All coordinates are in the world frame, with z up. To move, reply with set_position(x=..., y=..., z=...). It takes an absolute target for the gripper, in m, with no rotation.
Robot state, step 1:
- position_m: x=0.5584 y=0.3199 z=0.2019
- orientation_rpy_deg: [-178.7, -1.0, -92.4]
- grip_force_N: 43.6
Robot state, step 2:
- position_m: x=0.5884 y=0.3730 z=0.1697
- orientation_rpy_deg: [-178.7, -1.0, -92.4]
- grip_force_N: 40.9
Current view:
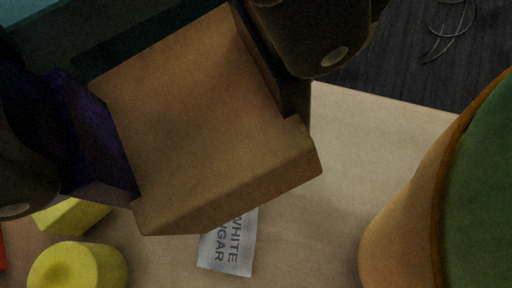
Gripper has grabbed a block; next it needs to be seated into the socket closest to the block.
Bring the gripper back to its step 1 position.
set_position(x=0.5584, y=0.3199, z=0.2019)

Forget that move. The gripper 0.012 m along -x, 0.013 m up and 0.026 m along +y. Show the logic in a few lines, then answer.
Now at x=0.5884 y=0.3730 z=0.1697
Move by x=-0.0120 y=0.0260 z=0.0130
x: 0.5884 - 0.0120 = 0.5764
y: 0.3730 + 0.0260 = 0.3990
z: 0.1697 + 0.0130 = 0.1827
=> set_position(x=0.5764, y=0.3990, z=0.1827)
